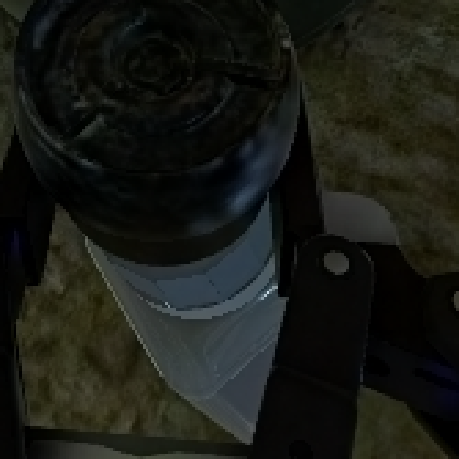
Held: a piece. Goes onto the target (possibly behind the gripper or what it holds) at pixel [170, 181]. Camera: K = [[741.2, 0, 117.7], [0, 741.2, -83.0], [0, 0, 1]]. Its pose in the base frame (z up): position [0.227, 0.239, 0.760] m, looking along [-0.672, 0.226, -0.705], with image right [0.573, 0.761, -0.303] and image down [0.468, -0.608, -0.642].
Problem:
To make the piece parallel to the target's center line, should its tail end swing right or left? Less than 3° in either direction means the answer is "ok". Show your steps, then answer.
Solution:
Bottom at (162, 155)
30 mm back along its center line: (155, 81)
If it were straight, that would be at (120, 89)
The difference has a component of 34.8 px right
At about 5.19 px/mm, that's 34.8 / 5.19 = 6.7 mm
Its tail end leans asin(6.7 / 30) = 13° that way, so its bottom points left
Answer: left

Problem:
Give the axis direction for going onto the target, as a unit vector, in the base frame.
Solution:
[0.00, 0.00, -1.00]

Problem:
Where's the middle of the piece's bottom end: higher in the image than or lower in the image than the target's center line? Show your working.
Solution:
Bottom at (162, 155), target at (170, 181)
Gap along the axis ≈ 5.7 mm
Pushed straight on, it lands at (168, 166)
Its miss has a component of 15.1 px up in the image
Scale that way ≈ 4.43 px/mm
Offset = 15.1 / 4.43 = 3.4 mm
Answer: higher

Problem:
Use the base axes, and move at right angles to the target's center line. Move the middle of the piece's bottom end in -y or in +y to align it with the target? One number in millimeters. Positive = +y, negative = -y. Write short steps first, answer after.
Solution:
Move right ≈ 0.1 mm, along [0.60, 0.80, 0.00]
Move down in the image ≈ 3.4 mm, along [0.80, -0.60, 0.00]
y: 0.1 × 0.8 + 3.4 × -0.6 = -2.0 mm
Answer: -2.0

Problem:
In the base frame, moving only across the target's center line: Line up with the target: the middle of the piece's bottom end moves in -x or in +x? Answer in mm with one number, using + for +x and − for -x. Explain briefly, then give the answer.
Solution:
Move right ≈ 0.1 mm, along [0.60, 0.80, 0.00]
Move down in the image ≈ 3.4 mm, along [0.80, -0.60, 0.00]
x: 0.1 × 0.6 + 3.4 × 0.8 = 2.8 mm
Answer: 2.8

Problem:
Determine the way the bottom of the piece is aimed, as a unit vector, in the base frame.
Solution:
[-0.11, -0.20, -0.97]

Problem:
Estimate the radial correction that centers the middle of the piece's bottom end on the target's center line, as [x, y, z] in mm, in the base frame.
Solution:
[2.8, -1.9, 0.0]
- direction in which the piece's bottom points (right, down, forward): [0.08, 0.69, 0.72]
